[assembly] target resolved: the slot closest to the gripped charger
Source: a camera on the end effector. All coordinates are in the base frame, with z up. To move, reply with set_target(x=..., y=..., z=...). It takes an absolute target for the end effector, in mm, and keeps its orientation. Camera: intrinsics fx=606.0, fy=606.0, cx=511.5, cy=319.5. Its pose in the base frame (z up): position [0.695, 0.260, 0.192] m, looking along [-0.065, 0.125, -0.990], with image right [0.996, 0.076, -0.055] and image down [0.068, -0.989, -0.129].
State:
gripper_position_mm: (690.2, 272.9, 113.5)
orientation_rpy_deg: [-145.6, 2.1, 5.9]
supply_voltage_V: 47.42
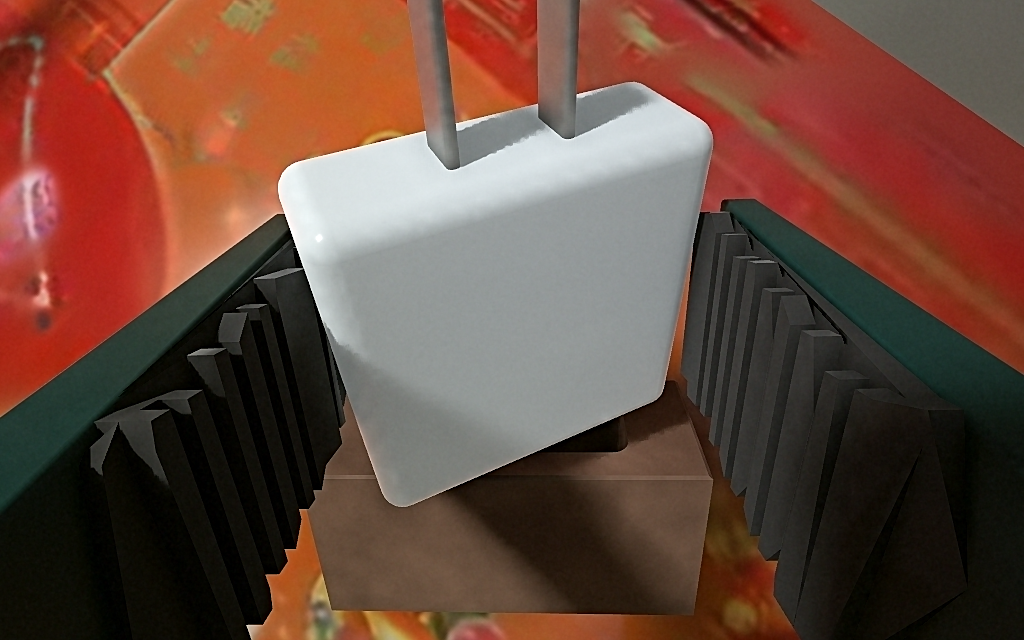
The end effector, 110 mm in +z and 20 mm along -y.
set_target(x=690.2, y=252.9, z=223.5)
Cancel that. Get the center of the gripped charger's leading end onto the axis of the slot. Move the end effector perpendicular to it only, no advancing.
set_target(x=685.4, y=280.3, z=102.2)
